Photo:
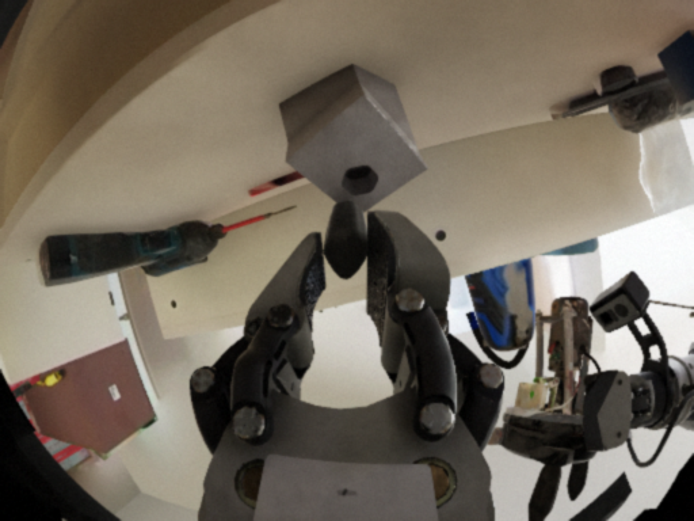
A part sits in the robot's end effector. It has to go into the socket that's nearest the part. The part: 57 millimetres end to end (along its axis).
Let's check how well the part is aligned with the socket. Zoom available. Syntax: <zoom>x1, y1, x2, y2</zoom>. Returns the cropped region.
<zoom>280, 150, 470, 340</zoom>
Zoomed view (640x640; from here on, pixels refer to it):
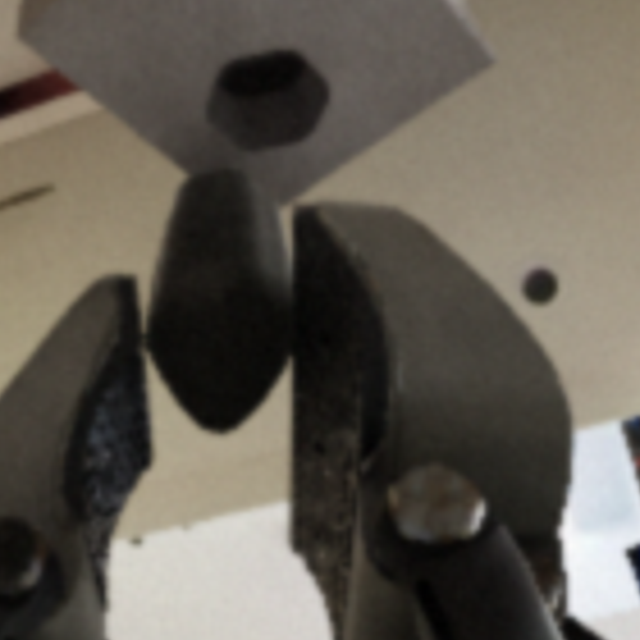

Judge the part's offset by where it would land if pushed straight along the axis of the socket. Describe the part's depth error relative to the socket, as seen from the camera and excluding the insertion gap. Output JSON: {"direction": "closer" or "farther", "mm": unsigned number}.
{"direction": "farther", "mm": 11.0}

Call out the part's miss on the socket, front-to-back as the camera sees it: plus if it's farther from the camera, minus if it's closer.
+11.0 mm

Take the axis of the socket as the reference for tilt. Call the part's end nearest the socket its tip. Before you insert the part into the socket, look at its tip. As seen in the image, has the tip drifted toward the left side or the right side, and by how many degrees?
The right side, 4 degrees

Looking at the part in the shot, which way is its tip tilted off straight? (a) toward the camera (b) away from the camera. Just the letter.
b

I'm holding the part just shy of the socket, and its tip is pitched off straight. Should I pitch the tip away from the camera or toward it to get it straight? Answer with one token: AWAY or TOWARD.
TOWARD
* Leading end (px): (223,180)
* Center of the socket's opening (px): (267,102)
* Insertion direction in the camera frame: [-0.09, -0.76, 0.65]
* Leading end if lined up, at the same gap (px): (270,115)
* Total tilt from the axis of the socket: 12 degrees
